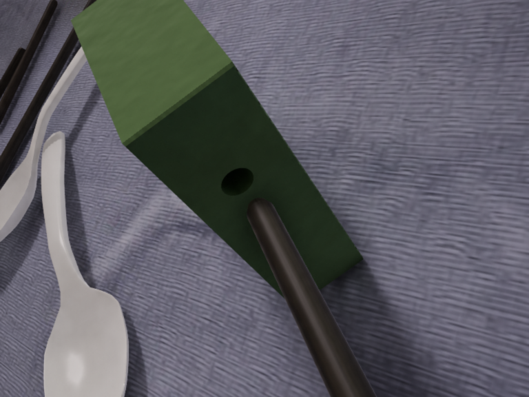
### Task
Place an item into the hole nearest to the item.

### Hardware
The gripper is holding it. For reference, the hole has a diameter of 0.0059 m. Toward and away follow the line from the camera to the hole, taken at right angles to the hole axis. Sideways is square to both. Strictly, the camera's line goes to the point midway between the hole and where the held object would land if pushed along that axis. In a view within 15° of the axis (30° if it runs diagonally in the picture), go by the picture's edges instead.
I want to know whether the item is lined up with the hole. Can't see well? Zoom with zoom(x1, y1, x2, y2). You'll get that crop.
zoom(150, 80, 430, 360)
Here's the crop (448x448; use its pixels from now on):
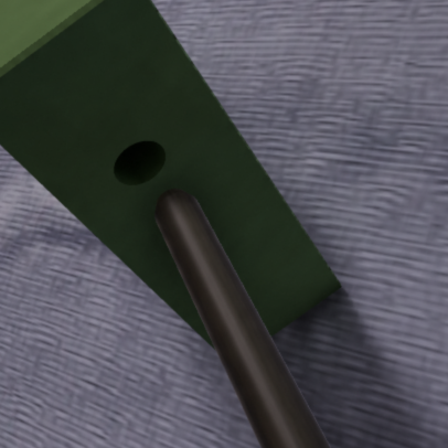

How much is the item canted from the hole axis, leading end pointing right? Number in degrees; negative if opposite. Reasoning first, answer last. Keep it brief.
Leading end at (171, 200)
20 mm back along its center line: (251, 359)
If it were straight, that would be at (267, 354)
The difference has a component of 16.8 px left
At about 12.15 px/mm, that's 16.8 / 12.15 = 1.4 mm
Its tail end leans asin(1.4 / 20) = 4° that way, so its leading end points right
=> 4

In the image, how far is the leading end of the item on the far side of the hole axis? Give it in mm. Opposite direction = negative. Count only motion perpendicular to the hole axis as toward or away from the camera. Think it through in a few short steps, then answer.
Leading end at (171, 200), hole at (140, 163)
Gap along the axis ≈ 9.1 mm
Pushed straight in, it lands at (136, 145)
Its miss has a component of 16.7 px closer to the camera
Scale that way ≈ 6.73 px/mm
Offset = 16.7 / 6.73 = 2.5 mm
=> -2.5
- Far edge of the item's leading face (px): (179, 213)
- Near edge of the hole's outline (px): (129, 146)
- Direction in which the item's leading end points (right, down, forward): [-0.34, -0.64, 0.69]
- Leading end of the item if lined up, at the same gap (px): (173, 218)
